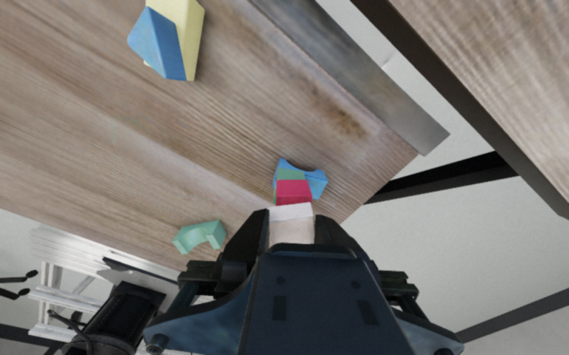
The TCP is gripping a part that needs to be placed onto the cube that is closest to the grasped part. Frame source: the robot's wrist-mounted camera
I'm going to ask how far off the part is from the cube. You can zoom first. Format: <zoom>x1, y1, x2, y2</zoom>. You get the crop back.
<zoom>240, 150, 340, 250</zoom>
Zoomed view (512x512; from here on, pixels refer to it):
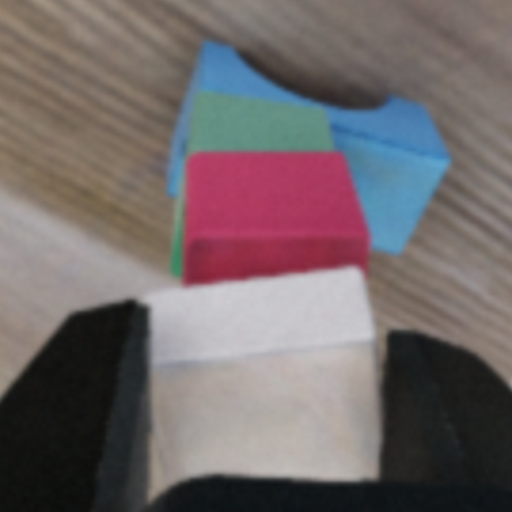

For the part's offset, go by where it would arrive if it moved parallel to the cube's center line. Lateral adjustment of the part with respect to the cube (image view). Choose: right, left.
Right

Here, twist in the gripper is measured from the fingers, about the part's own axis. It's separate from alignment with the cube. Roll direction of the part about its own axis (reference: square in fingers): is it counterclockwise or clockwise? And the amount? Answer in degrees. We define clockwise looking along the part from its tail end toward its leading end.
counterclockwise, 12°

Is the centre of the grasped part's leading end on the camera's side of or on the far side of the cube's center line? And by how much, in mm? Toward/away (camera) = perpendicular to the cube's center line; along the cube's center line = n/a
camera's side, 5 mm

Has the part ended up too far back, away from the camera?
No

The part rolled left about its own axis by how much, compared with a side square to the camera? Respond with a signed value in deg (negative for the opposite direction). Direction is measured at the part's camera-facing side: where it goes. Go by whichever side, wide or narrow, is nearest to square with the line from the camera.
6

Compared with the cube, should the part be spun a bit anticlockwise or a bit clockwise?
clockwise

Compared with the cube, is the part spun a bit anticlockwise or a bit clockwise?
anticlockwise
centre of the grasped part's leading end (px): (264, 354)
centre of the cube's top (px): (273, 313)
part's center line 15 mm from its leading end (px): (268, 436)
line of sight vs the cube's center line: 39°
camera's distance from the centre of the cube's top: 14.3 cm
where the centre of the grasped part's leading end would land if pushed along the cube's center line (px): (260, 291)
